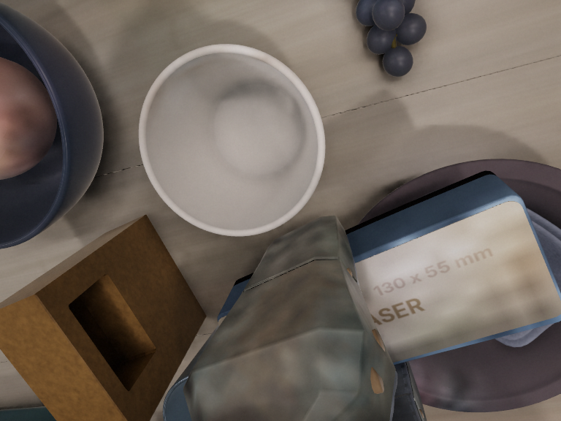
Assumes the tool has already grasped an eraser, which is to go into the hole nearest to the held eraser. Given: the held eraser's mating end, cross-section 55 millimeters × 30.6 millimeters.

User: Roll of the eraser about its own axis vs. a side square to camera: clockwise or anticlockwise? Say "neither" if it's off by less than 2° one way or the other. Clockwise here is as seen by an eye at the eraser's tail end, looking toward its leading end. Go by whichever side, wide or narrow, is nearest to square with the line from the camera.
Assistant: anticlockwise

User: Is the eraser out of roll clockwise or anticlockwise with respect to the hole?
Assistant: anticlockwise

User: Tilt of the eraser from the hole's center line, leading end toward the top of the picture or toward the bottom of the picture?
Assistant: down

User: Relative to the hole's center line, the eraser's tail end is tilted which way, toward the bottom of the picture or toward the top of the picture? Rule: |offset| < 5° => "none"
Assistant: none

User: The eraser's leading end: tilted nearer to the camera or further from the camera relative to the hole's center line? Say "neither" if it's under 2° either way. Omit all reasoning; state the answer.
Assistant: further

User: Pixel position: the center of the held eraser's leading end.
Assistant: (252, 338)

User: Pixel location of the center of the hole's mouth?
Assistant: (117, 330)

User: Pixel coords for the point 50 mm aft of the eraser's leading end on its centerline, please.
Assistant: (340, 307)

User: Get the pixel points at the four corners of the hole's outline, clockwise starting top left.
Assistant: (67, 305), (106, 272), (156, 349), (128, 392)

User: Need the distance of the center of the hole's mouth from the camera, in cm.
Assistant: 24.2 cm

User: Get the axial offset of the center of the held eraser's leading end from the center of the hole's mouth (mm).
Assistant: 78.8 mm

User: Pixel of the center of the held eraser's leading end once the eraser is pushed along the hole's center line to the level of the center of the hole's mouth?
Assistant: (131, 376)

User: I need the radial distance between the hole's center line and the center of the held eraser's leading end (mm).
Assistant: 27.2 mm

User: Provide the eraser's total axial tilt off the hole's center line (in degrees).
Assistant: 6°
